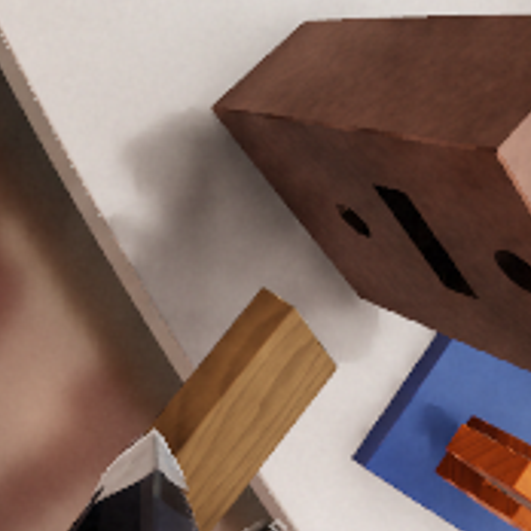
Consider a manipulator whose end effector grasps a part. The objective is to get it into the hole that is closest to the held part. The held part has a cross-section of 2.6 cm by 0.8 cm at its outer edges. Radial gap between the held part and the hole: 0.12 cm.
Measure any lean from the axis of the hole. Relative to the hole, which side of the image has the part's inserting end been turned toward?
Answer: Left
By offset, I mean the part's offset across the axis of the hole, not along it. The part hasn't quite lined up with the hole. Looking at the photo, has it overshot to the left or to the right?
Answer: It has overshot to the left.
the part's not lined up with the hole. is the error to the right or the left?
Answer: to the left
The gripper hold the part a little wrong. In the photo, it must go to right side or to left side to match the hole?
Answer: Right side
